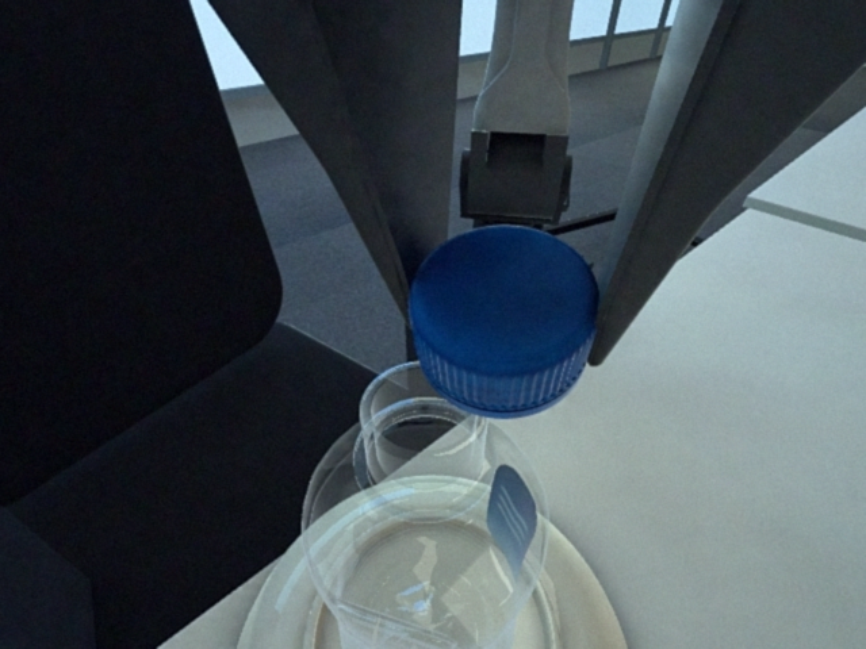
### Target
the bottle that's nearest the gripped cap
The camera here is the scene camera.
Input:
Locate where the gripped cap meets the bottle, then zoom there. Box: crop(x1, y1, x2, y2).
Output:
crop(310, 180, 750, 620)
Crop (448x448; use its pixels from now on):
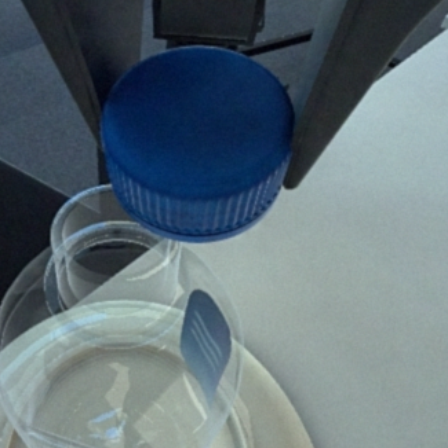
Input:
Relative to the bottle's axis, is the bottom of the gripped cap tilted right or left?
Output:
Right
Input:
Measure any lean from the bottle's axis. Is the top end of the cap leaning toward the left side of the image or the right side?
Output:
Left side
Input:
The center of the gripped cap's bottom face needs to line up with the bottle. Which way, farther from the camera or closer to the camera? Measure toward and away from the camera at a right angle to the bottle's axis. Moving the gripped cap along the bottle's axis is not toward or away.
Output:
Closer
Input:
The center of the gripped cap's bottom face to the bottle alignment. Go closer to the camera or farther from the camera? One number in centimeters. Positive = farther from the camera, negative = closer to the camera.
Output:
-0.5
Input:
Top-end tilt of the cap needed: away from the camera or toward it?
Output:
The top end needs tilting 16° away from the camera.
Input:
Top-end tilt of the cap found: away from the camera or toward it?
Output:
The top end is tilted 16° toward the camera.
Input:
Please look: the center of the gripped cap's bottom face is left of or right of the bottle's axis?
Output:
Right
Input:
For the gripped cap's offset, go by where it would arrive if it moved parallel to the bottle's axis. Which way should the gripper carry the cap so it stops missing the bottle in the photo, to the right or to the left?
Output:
It should carry it to the left.
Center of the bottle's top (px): (116, 228)
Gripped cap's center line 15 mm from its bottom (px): (195, 114)
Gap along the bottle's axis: 1.4 cm
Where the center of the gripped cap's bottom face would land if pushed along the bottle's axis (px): (186, 216)
